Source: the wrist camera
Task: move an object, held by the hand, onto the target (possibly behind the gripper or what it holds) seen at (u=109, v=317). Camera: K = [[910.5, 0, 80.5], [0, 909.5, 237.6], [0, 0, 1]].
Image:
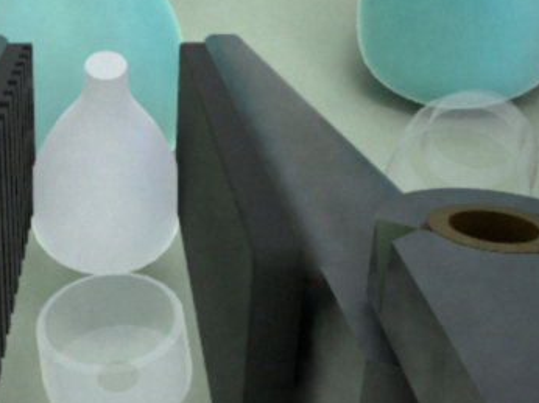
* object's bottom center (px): [104, 215]
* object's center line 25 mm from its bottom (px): [106, 72]
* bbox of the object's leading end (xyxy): [30, 160, 180, 276]
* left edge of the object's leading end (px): [30, 222]
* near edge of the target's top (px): [116, 371]
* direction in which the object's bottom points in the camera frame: [0.01, 0.61, 0.79]
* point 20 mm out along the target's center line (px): [89, 191]
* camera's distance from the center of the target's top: 11.8 cm
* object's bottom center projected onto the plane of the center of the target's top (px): [112, 268]
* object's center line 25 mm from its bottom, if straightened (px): [80, 41]
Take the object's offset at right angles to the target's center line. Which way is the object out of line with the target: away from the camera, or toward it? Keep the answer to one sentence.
It is out of line away from the camera.
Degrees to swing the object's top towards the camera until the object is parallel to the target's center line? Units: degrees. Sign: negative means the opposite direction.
-15
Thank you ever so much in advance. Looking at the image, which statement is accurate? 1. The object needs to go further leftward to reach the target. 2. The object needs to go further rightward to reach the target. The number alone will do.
1
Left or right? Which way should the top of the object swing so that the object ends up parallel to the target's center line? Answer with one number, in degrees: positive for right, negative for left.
-5
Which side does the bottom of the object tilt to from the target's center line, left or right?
left
